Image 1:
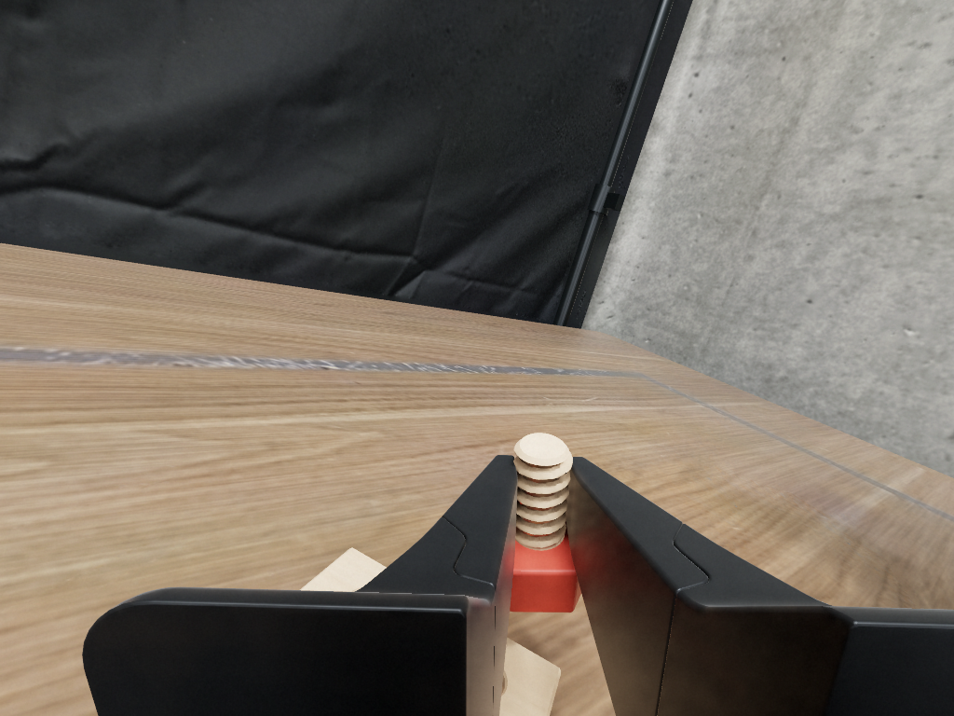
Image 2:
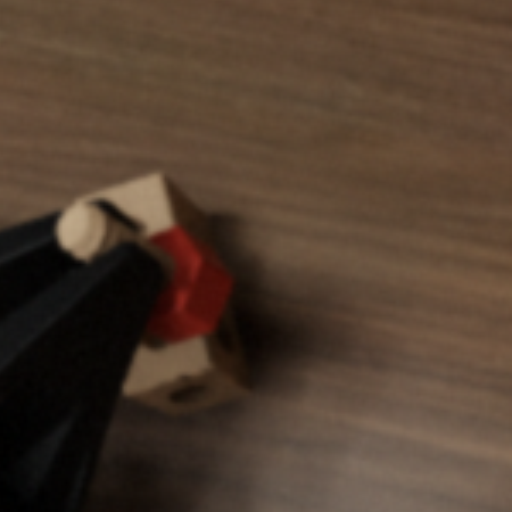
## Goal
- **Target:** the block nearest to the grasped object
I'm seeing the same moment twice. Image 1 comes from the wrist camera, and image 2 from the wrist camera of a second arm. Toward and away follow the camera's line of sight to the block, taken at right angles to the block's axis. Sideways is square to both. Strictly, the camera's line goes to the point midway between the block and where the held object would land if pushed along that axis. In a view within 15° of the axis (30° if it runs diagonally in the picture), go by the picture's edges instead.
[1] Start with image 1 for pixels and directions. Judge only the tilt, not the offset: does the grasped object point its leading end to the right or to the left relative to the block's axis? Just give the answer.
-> Right
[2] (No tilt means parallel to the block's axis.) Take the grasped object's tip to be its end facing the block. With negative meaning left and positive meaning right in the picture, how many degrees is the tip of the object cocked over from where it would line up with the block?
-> 13°
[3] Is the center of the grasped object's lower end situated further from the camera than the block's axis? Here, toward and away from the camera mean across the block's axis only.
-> Yes
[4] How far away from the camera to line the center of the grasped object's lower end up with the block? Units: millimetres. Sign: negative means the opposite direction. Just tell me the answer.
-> -17
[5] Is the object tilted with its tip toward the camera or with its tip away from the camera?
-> It's tilted 12° with its tip away from the camera.
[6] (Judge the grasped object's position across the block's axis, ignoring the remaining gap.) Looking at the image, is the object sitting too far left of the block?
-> No
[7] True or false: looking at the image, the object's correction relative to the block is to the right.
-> False
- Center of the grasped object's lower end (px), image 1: (535,568)
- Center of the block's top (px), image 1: (423,638)
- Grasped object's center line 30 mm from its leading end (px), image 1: (542,465)
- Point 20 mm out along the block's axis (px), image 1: (446,563)
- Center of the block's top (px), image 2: (142,282)
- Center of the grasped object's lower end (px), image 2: (193,296)
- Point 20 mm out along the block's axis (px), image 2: (98,252)
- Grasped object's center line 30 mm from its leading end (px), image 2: (94,236)
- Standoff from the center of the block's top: 15 mm
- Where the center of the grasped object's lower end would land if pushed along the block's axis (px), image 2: (221,317)
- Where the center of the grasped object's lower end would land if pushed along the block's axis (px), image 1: (516,619)
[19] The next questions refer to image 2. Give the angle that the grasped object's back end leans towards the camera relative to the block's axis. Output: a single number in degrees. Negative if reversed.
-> -17
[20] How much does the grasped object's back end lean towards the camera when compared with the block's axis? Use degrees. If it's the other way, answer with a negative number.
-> -17
